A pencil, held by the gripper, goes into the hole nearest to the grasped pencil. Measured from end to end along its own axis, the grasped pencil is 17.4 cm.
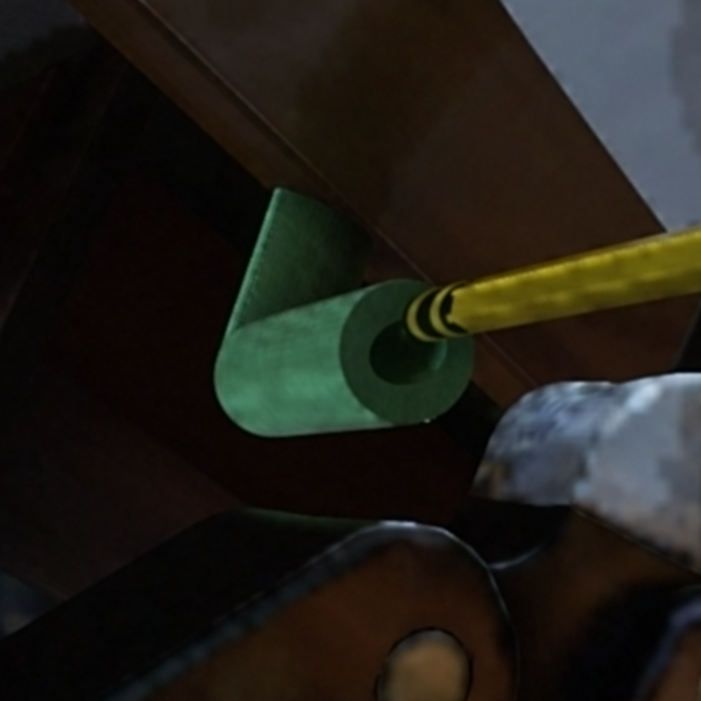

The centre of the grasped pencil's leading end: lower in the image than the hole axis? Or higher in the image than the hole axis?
Higher
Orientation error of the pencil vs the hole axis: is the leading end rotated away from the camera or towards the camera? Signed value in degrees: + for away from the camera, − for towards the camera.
-1
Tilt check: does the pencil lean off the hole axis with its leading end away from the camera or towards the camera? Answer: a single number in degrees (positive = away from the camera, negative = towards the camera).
-1
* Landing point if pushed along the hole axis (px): (404, 323)
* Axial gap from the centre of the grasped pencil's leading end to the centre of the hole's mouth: 8 mm
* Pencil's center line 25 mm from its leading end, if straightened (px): (518, 298)
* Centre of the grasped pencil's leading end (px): (428, 318)
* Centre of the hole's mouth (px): (408, 351)
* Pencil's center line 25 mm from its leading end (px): (523, 297)
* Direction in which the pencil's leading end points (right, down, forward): [-0.59, 0.13, 0.79]
